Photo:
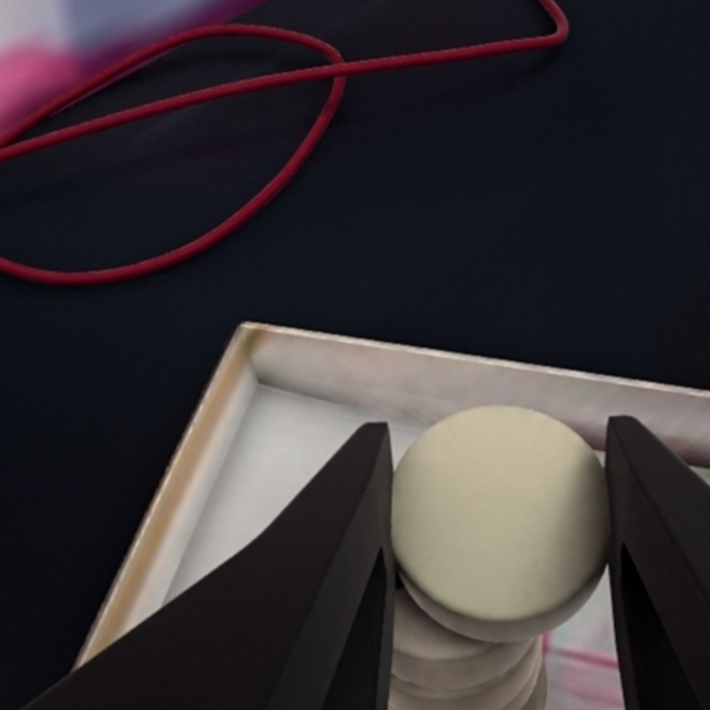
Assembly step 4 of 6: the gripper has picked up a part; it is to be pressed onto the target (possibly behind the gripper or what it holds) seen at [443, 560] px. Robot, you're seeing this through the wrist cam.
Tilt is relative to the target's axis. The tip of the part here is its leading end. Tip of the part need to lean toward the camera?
Yes

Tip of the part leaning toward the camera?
No

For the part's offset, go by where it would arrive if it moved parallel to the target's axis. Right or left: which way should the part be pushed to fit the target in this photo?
It should be pushed to the left.
